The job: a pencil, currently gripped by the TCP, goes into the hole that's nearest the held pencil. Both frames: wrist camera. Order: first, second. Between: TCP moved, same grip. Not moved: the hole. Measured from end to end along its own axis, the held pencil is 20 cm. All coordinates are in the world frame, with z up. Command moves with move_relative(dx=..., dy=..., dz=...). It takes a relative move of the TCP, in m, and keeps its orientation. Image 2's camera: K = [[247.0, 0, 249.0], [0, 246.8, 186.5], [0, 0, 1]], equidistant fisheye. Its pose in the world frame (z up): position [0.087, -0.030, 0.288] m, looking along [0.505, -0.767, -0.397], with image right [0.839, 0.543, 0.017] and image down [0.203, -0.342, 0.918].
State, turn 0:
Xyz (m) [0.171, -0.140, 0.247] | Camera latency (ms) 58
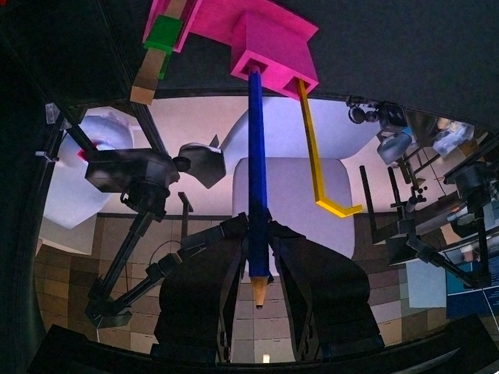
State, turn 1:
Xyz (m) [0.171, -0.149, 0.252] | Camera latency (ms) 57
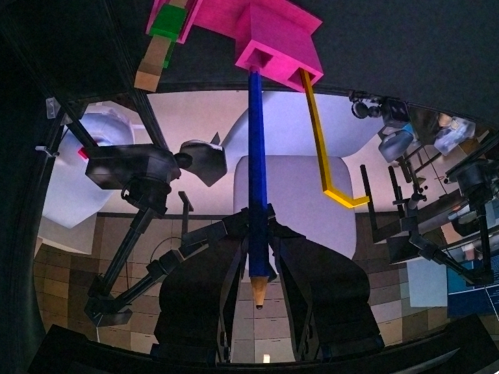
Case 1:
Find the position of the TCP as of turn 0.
[0.171, -0.140, 0.247]
